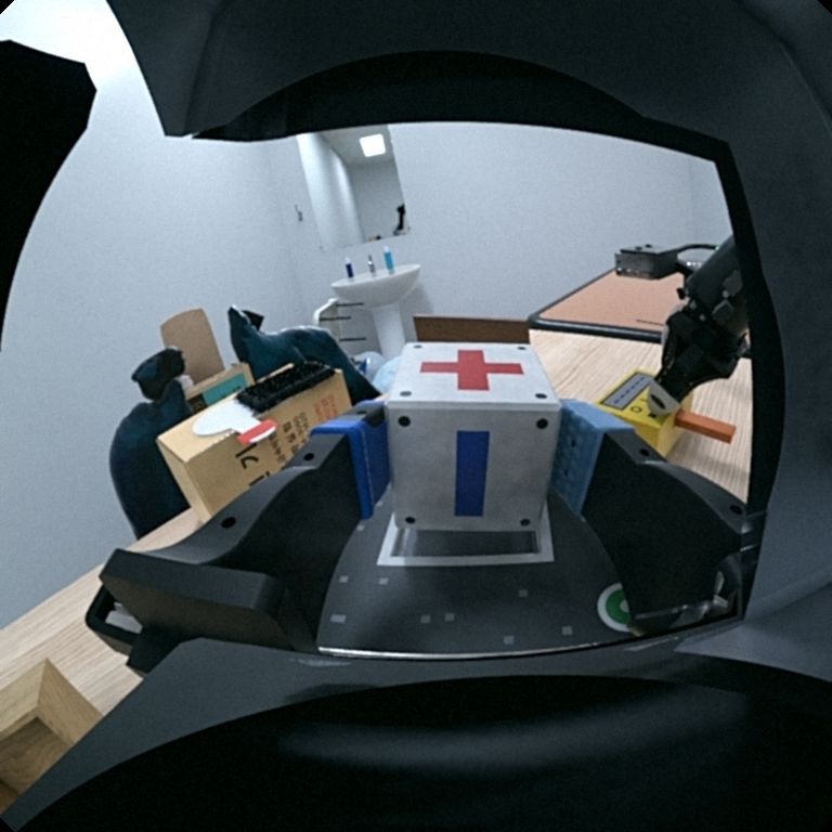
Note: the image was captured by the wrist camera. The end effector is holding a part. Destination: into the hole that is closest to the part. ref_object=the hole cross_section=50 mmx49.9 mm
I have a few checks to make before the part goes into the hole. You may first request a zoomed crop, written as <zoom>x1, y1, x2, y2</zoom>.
<zoom>290, 310, 620, 640</zoom>
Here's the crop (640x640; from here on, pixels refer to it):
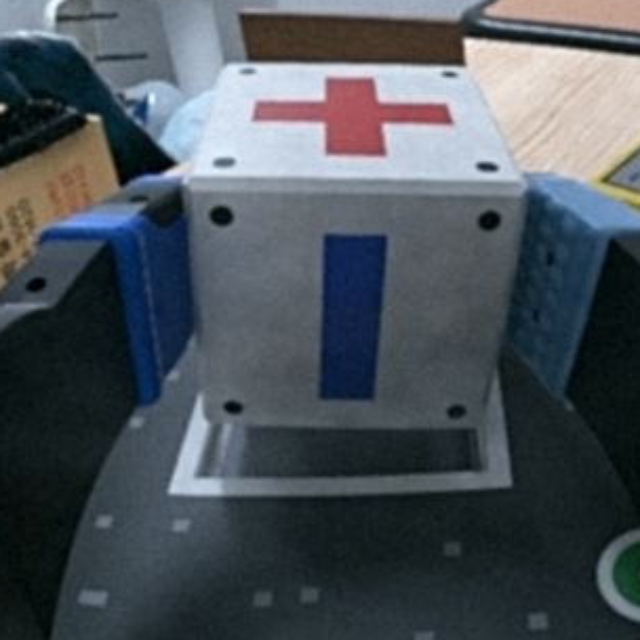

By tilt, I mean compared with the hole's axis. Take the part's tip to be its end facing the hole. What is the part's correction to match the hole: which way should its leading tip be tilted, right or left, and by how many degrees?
Right, 9 degrees

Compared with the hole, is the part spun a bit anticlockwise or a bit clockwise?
anticlockwise

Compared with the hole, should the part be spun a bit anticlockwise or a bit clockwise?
clockwise

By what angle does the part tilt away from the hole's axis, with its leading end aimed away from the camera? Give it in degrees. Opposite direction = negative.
2

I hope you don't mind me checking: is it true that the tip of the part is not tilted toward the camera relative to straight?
Yes

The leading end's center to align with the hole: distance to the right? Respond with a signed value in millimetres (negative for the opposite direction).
-0.4

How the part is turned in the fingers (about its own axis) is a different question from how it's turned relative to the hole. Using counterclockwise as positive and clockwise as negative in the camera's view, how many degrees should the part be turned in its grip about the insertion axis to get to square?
+3°

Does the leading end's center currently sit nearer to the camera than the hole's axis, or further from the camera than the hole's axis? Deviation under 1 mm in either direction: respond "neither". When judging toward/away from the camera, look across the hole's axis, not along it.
Further

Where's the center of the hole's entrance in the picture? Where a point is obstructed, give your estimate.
(346, 379)

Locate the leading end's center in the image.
(343, 342)

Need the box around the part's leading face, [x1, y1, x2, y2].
[202, 269, 483, 433]

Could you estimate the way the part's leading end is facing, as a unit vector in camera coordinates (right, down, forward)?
[0.03, 0.86, 0.50]

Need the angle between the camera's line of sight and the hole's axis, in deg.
49

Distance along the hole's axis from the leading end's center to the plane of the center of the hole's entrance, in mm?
6.0 mm

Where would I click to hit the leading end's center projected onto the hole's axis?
(342, 356)

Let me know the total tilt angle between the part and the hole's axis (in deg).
9
